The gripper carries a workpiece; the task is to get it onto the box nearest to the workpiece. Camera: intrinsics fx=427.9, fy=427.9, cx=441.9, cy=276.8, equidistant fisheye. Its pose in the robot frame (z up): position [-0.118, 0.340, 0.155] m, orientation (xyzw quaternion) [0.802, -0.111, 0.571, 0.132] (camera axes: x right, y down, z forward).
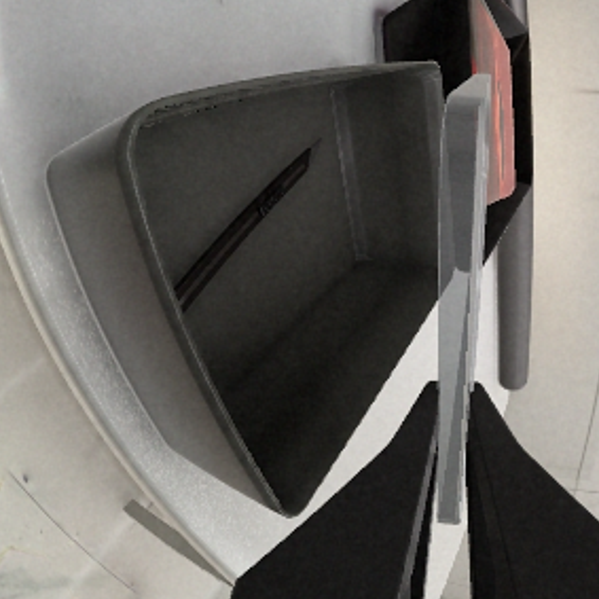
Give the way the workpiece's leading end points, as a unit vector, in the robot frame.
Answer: [-0.22, 0.06, -0.97]
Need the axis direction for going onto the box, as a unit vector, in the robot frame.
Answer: [0.00, 0.00, -1.00]
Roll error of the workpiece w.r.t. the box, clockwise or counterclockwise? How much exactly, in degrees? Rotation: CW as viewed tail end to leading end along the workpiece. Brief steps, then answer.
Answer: Across its leading end, its midline runs from (458, 364) to (469, 78)
Matched to the box, that would run from (458, 363) to (469, 78)
So it's rolled about 0°
Answer: 0°
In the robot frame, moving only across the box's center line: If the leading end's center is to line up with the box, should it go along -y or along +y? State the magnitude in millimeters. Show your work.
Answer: Move down in the image ≈ -0.8 mm, along [-0.27, -0.96, 0.00]
Move farther from the camera ≈ -25.9 mm, along [0.96, -0.27, 0.00]
y: -0.8 × -0.96 + -25.9 × -0.27 = 7.8 mm
Answer: +y, 7.8 mm
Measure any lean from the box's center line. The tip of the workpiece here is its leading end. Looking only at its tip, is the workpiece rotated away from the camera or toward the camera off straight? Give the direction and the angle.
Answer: Toward the camera, 13°
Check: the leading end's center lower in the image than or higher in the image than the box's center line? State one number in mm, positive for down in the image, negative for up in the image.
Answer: 0.8
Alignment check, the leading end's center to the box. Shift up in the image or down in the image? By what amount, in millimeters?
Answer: up, 0.8 mm
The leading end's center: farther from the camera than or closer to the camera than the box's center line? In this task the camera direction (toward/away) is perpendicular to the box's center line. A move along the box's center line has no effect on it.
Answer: farther
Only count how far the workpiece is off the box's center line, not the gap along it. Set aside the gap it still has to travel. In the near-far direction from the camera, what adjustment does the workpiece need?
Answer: Move it nearer the camera.
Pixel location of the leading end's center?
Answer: (464, 241)
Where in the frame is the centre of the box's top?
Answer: (377, 234)
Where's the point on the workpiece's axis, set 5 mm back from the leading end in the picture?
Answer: (475, 242)
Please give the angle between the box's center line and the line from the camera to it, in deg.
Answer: 63°
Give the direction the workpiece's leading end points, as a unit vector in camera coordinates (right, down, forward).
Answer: [-0.99, -0.06, 0.09]
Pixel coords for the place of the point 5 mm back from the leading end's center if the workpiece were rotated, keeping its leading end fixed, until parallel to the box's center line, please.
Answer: (474, 242)
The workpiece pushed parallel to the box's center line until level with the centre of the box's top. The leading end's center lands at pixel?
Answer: (402, 237)
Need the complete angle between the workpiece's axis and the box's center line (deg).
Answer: 13°
